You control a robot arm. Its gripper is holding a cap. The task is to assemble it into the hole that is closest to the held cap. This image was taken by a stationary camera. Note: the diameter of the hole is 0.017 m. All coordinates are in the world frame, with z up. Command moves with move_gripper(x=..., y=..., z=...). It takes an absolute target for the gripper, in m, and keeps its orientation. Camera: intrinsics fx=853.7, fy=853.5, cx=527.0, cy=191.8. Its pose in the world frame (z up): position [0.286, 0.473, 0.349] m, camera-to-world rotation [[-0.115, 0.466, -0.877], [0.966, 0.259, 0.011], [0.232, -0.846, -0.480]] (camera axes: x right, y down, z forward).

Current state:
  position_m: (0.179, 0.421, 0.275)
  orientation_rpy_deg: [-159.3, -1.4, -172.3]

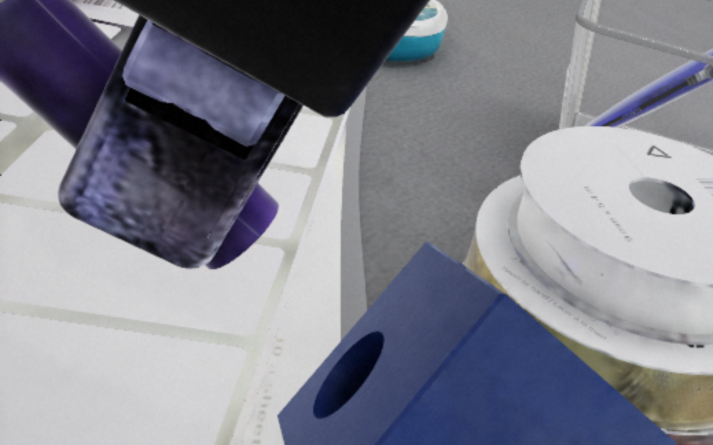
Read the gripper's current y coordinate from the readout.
0.421

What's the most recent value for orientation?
[-159.3, -1.4, -172.3]
